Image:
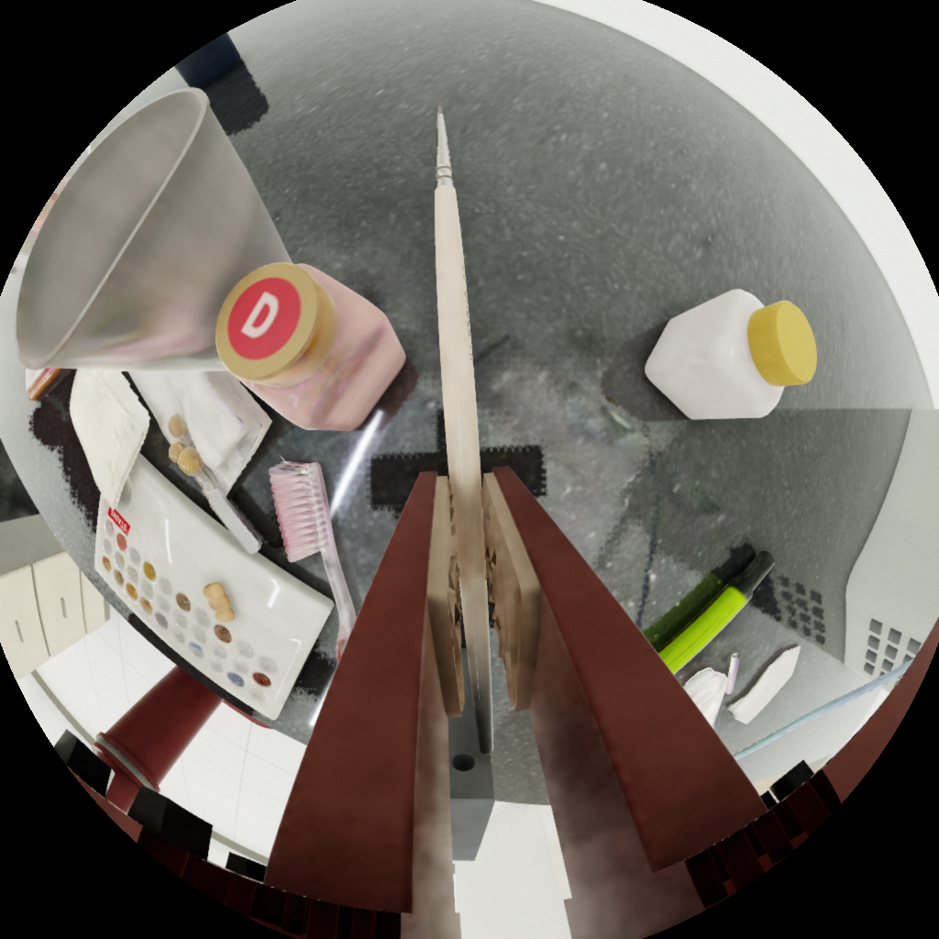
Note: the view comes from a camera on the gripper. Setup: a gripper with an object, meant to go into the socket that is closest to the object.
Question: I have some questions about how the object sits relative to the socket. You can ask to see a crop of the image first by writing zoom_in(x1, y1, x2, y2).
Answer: zoom_in(430, 680, 540, 790)
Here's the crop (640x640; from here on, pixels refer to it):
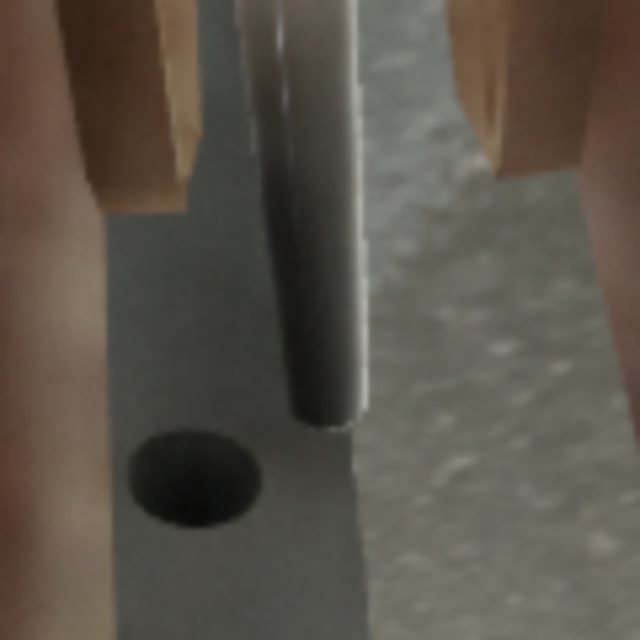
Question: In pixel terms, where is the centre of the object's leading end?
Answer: (328, 415)
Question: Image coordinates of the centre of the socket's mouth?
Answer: (193, 477)
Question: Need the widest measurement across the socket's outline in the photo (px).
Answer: 138
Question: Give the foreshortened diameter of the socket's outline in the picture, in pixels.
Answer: 98
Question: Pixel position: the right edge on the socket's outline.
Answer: (261, 488)
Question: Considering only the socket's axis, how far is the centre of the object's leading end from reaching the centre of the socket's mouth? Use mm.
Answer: 2 mm
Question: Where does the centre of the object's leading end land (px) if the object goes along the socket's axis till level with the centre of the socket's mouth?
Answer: (323, 440)
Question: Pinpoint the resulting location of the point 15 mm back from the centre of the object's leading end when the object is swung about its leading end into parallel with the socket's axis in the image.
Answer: (365, 236)
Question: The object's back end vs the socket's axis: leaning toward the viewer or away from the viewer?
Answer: toward
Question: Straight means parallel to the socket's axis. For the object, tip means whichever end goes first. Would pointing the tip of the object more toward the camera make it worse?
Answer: No
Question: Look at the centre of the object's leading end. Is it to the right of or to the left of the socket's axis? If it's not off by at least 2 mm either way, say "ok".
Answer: right
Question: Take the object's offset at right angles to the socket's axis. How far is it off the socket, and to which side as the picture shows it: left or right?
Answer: 6 mm to the right
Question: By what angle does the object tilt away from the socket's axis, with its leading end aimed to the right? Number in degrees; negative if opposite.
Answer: 9
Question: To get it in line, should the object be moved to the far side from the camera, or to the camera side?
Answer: To the camera side, 4 mm.
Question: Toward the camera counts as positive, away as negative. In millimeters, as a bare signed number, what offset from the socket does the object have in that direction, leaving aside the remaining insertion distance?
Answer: -4
